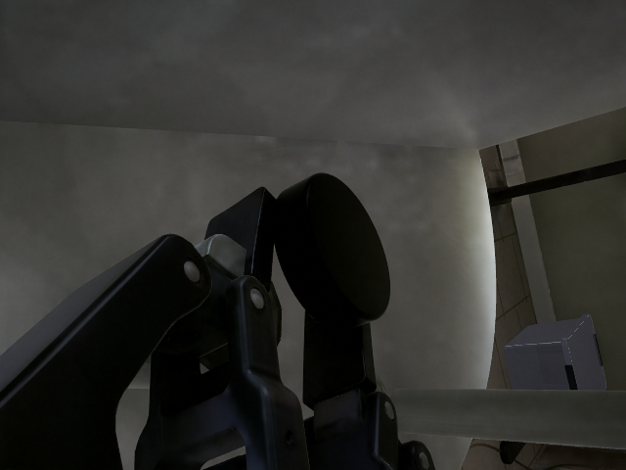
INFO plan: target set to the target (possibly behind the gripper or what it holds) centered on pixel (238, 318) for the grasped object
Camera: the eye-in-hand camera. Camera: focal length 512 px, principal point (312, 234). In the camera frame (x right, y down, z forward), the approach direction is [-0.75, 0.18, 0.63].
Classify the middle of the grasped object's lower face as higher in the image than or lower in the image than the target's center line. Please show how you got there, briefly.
Leading end at (319, 257), target at (238, 318)
Gap along the axis ≈ 27.8 mm
Pushed straight on, it lands at (256, 270)
Its miss has a component of 44.3 px up in the image
Scale that way ≈ 3.11 px/mm
Offset = 44.3 / 3.11 = 14.2 mm
Answer: Higher

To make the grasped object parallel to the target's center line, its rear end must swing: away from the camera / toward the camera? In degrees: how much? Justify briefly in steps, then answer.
If it were straight, the grasped object would be seen about 51° from end-on
It's seen about 62° from end-on
Its rear end leans 62 - 51 = 11° away from the camera, so its leading end points toward the camera
Answer: Toward, 11°

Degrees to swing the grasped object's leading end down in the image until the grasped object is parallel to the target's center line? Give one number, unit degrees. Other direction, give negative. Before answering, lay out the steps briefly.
Leading end at (319, 257)
10 mm back along its center line: (347, 245)
If it were straight, that would be at (346, 252)
The difference has a component of 6.7 px up in the image
At about 3.48 px/mm, that's 6.7 / 3.48 = 1.9 mm
Its rear end leans asin(1.9 / 10) = 11° that way, so its leading end points down in the image
Answer: -11

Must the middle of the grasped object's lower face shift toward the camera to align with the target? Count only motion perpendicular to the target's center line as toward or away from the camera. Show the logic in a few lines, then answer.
Leading end at (319, 257), target at (238, 318)
Gap along the axis ≈ 27.8 mm
Pushed straight on, it lands at (256, 270)
Its miss has a component of 24.0 px away from the camera
Scale that way ≈ 2.31 px/mm
Offset = 24.0 / 2.31 = 10.4 mm
Answer: Yes
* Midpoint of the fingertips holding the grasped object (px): (291, 254)
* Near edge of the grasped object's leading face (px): (276, 257)
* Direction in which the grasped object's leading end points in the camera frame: [-0.81, 0.37, 0.46]
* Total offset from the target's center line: 17.6 mm
